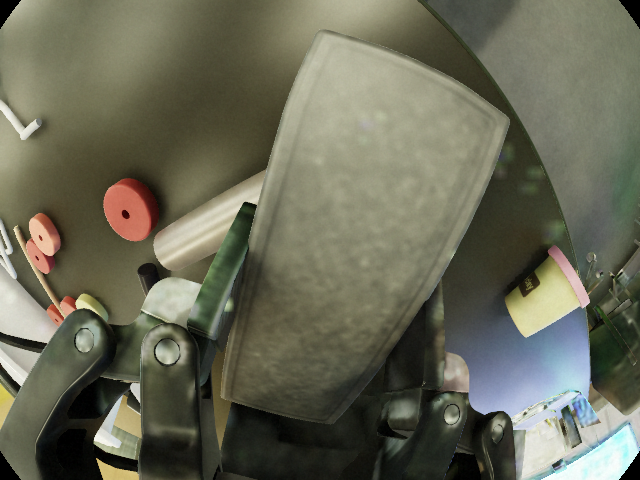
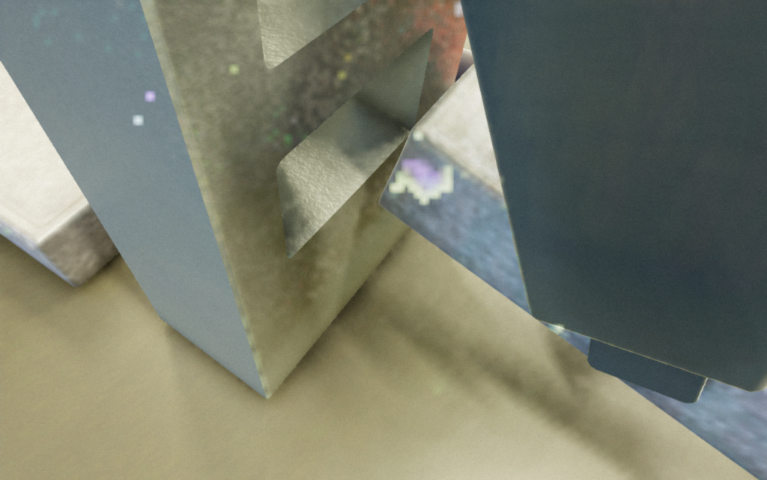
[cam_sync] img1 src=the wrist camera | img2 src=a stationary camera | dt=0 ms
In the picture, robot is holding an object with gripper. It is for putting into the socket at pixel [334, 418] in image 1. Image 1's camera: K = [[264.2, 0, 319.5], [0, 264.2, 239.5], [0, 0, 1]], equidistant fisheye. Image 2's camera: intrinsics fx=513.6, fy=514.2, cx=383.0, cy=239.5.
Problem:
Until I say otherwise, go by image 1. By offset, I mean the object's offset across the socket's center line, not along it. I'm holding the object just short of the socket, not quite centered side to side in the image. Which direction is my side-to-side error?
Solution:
Leftward.
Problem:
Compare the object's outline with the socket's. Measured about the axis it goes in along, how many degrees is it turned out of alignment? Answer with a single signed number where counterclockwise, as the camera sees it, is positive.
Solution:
-2.3 degrees
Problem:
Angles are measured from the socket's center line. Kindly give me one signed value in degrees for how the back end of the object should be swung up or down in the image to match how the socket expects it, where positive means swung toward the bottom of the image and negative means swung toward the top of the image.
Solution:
+9.1°
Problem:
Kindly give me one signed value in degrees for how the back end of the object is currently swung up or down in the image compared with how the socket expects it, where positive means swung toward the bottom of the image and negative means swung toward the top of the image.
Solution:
-9.1°
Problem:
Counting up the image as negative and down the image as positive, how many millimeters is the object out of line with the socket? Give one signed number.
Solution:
-9.7 mm
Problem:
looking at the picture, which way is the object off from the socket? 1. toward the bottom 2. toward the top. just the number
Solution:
2
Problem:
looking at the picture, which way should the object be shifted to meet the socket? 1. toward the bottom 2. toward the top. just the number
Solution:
1
